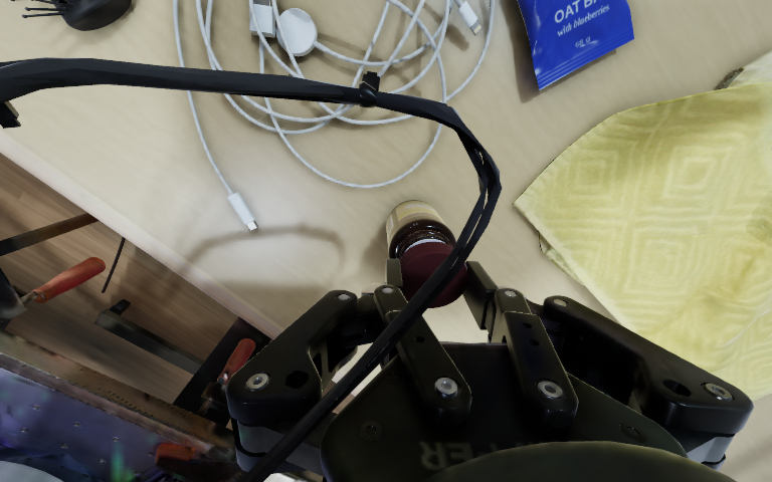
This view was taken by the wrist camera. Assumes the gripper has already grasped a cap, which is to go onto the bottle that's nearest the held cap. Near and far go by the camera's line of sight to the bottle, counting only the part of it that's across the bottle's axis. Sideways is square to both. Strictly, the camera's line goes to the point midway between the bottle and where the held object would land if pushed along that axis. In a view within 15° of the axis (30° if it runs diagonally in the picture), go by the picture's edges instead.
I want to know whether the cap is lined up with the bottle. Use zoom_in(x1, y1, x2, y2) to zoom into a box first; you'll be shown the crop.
zoom_in(360, 200, 480, 320)
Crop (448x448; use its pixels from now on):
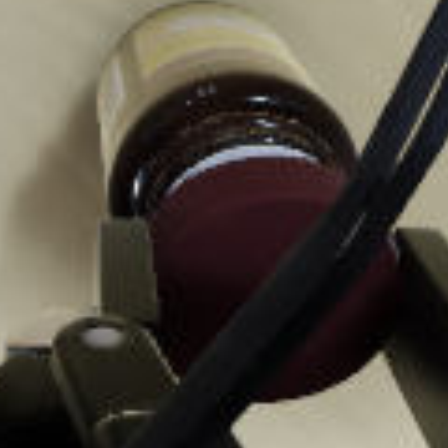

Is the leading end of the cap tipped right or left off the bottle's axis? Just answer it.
Right

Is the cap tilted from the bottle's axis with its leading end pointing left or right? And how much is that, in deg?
Right, 6°

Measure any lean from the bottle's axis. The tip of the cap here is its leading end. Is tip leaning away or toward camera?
toward

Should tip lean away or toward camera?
away
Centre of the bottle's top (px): (256, 248)
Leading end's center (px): (261, 264)
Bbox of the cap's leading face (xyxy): [132, 154, 392, 360]
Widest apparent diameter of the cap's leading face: 262 px
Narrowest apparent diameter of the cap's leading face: 205 px
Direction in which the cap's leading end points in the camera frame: [0.00, -0.53, 0.85]
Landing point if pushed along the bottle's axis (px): (255, 249)
